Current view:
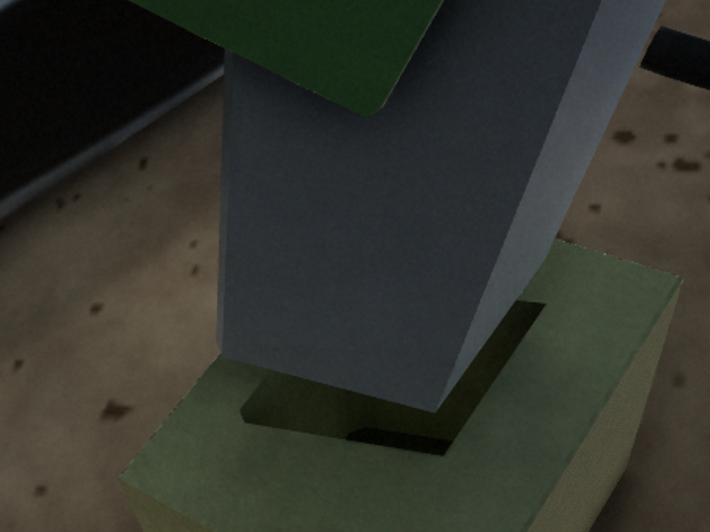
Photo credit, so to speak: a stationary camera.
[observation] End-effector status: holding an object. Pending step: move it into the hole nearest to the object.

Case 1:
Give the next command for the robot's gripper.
Tilt the object's tail end 11° left and 4° farther from the camera, pivoting on its leading end. Shift the object 0.8 mm right and 3.6 mm farther from the camera. Then slide it straight in.
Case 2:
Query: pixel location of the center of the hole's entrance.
(388, 360)
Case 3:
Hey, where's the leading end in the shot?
(379, 304)
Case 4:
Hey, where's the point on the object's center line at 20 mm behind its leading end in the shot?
(408, 192)
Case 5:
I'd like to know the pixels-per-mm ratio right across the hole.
7.2
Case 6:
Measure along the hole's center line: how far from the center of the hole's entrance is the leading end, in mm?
16.6 mm
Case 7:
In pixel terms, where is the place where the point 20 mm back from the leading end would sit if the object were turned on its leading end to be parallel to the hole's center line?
(372, 185)
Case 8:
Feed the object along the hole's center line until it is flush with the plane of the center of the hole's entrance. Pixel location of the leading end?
(384, 381)
